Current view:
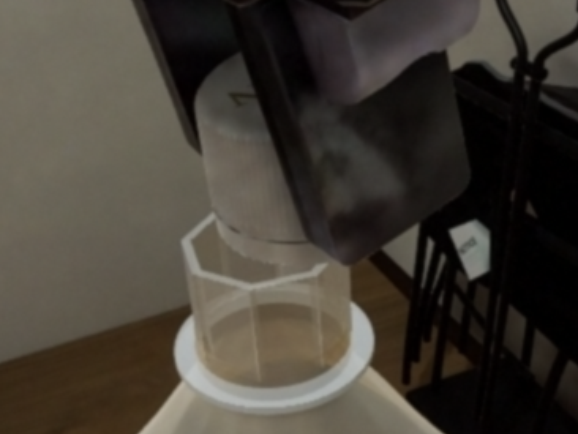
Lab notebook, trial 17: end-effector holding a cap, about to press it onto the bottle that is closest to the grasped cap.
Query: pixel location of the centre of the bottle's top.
(262, 240)

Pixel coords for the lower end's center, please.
(317, 201)

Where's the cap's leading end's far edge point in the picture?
(310, 148)

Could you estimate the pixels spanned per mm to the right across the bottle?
6.5

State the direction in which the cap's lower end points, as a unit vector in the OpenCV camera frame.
[0.23, 0.78, 0.57]

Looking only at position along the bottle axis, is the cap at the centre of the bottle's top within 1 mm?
no

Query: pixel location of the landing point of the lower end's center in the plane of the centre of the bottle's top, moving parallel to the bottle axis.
(319, 232)

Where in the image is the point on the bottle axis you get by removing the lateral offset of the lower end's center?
(258, 209)

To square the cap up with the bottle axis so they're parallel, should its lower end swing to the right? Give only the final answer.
no

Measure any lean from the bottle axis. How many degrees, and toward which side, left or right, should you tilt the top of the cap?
5 degrees, right

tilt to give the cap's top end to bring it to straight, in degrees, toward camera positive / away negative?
-4°

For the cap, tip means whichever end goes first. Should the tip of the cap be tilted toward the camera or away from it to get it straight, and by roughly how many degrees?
Toward the camera, 4°

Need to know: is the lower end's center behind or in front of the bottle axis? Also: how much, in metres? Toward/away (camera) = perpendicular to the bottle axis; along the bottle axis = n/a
0.001 m behind
